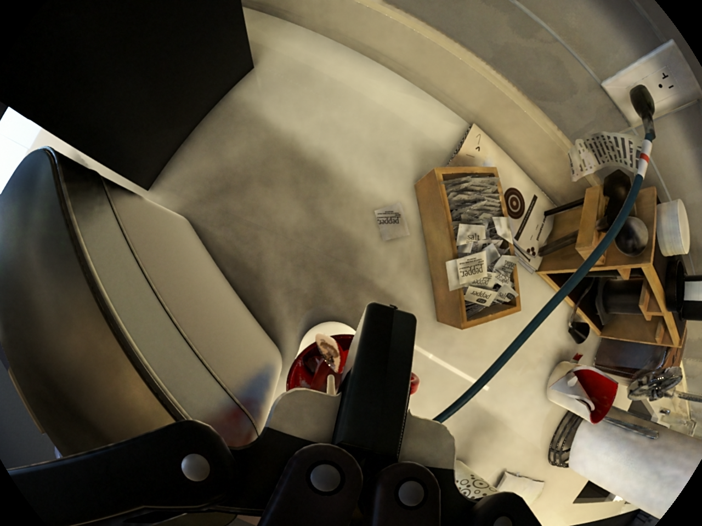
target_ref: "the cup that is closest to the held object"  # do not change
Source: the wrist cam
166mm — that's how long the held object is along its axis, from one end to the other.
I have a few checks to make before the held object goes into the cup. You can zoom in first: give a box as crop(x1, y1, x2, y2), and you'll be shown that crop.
crop(220, 230, 440, 450)
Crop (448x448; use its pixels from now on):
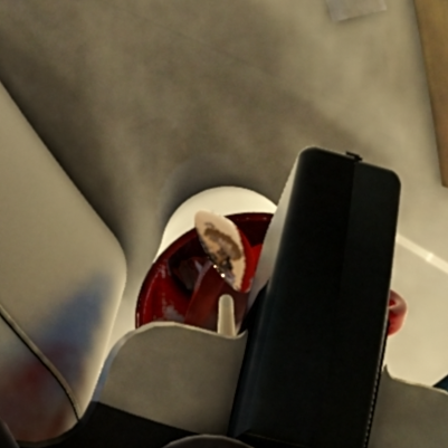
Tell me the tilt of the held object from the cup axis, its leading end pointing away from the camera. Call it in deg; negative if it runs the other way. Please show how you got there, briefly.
Leading end at [226, 300]
30 mm back along its center line: [226, 320]
If it were straight, that would be at [234, 333]
The difference has a component of 14.0 px toward the camera
At about 2.86 px/mm, that's 14.0 / 2.86 = 4.9 mm
Its rear end leans asin(4.9 / 30) = 9° that way, so its leading end points away from the camera
Answer: 9
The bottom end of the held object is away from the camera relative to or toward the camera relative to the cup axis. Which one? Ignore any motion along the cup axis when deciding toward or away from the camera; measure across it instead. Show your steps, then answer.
Leading end at [226, 300], cup at [253, 324]
Gap along the axis ≈ 7.0 mm
Pushed straight in, it lands at [224, 293]
Its miss has a component of 37.5 px toward the camera
Scale that way ≈ 2.39 px/mm
Offset = 37.5 / 2.39 = 15.7 mm
Answer: toward
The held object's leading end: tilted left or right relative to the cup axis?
right
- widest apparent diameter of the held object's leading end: 13 px
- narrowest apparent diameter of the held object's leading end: 12 px
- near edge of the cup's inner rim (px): [225, 223]
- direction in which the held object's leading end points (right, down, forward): [-0.07, 0.20, 0.98]
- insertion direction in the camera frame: [-0.15, 0.05, 0.99]
